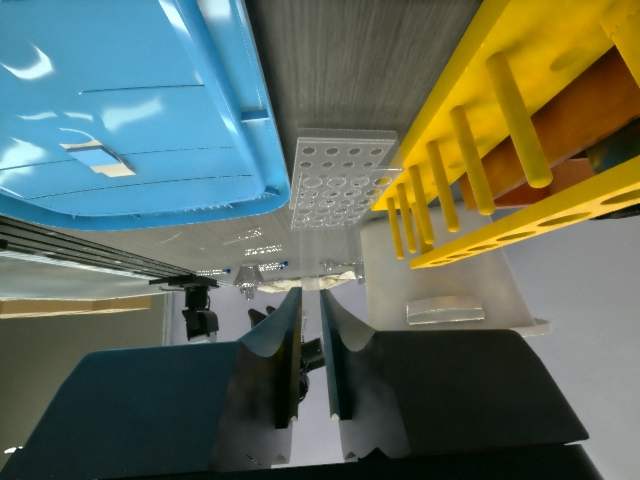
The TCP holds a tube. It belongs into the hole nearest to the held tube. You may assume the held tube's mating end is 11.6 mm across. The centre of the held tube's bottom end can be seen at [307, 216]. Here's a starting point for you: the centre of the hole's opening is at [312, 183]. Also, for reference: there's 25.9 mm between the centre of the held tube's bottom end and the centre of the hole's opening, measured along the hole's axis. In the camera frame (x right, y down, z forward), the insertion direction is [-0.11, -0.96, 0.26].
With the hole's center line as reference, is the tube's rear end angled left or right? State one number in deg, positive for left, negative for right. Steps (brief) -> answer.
Leading end at [307, 216]
50 mm back along its center line: [310, 285]
If it were straight, that would be at [314, 287]
The difference has a component of 4.2 px left
At about 1.56 px/mm, that's 4.2 / 1.56 = 2.7 mm
Its rear end leans asin(2.7 / 50) = 3° that way, so its leading end points right
Final answer: +3
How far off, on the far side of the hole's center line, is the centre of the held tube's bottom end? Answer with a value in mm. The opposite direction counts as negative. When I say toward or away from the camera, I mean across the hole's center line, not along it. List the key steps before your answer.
Leading end at [307, 216], hole at [312, 183]
Gap along the axis ≈ 25.9 mm
Pushed straight in, it lands at [304, 184]
Its miss has a component of 0.2 px away from the camera
Scale that way ≈ 0.66 px/mm
Offset = 0.2 / 0.66 = 0.3 mm
Final answer: +0.3
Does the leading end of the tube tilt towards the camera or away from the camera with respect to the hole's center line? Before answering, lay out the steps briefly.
If it were straight, the tube would be seen about 69° from end-on
It's seen about 59° from end-on
Its rear end leans 69 - 59 = 10° towards the camera, so its leading end points away from the camera
Final answer: Away
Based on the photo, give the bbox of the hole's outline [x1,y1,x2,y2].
[303, 178, 321, 187]
